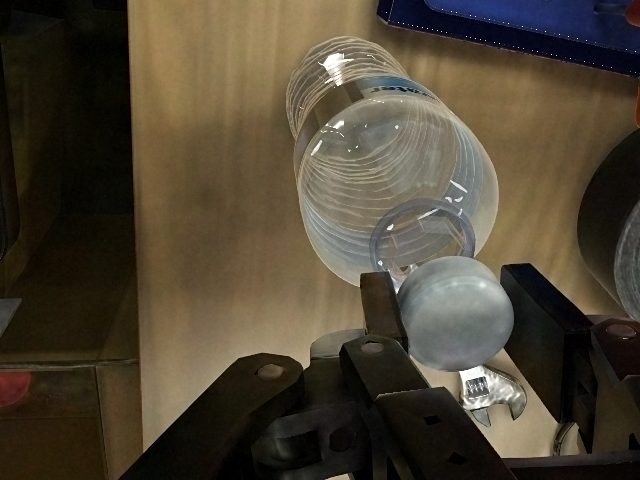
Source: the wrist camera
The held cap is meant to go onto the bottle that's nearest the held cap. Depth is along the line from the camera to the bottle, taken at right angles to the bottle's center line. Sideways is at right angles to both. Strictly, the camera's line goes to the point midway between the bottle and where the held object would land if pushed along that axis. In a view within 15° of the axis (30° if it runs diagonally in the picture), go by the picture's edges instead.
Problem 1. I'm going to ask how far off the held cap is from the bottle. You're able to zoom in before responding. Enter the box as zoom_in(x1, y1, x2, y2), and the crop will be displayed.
zoom_in(340, 150, 570, 380)
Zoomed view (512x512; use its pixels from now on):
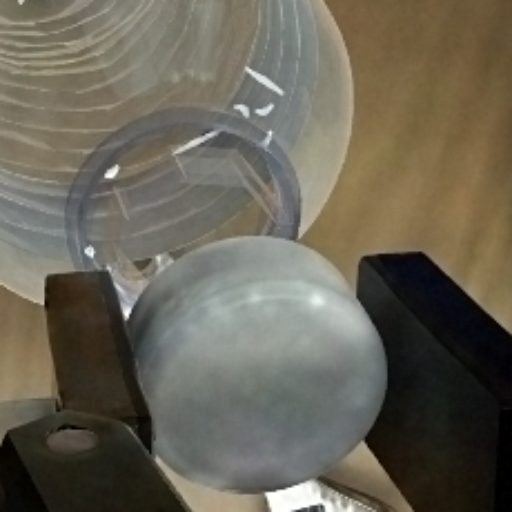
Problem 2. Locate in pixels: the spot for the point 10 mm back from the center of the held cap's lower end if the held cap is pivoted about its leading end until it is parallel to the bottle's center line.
(263, 392)
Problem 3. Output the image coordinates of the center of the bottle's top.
(202, 252)
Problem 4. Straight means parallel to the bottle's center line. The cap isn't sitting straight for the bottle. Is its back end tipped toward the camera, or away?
Away
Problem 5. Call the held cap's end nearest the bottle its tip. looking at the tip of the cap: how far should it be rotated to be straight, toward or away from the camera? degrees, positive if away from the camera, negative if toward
+2°
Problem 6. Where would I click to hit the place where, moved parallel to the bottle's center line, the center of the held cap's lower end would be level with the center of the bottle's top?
(207, 271)
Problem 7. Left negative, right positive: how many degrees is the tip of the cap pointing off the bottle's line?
2°
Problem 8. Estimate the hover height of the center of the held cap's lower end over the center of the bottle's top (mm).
16.0 mm
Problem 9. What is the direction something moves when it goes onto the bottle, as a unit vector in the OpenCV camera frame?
[-0.07, -0.44, 0.90]
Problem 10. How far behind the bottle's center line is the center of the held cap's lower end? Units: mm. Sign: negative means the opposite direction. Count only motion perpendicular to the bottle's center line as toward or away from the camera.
2.7
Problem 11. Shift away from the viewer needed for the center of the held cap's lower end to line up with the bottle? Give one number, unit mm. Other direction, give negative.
-2.7
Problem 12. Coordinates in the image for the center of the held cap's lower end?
(240, 342)
